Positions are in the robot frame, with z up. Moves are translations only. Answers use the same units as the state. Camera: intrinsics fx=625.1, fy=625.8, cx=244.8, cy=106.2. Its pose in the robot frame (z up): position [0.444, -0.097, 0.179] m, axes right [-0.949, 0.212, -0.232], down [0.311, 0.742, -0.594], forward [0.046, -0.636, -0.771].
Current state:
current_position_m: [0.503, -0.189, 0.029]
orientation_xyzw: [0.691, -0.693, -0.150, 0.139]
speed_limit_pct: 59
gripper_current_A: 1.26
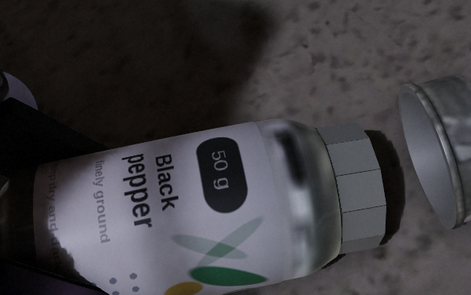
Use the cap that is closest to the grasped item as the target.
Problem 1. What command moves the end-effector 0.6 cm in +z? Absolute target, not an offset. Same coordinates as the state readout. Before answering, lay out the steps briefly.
Now at [0.503, -0.189, 0.029]
Move by [0.000, 0.000, 0.006]
x: 0.503 + 0.000 = 0.503
y: -0.189 + 0.000 = -0.189
z: 0.029 + 0.006 = 0.035
=> [0.503, -0.189, 0.035]
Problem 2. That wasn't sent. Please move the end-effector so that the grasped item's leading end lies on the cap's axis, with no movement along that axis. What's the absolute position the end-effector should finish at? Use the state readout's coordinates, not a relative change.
[0.503, -0.189, 0.034]
